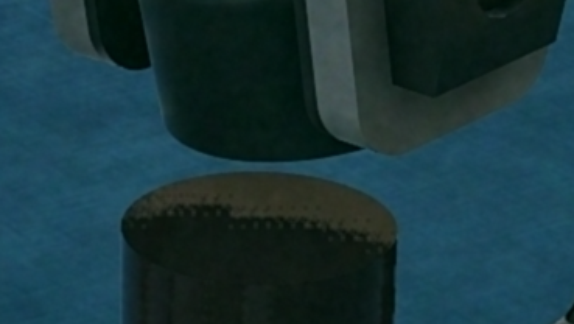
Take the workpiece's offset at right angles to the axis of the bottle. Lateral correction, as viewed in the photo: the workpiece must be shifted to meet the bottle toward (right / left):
Left

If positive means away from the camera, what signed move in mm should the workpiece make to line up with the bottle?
-8.8 mm

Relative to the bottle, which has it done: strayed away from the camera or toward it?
away

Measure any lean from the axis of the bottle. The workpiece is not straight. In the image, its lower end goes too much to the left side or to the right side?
right

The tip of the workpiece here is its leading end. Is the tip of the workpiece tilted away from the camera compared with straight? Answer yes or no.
yes

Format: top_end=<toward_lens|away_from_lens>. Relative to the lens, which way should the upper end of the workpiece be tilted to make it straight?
top_end=away_from_lens
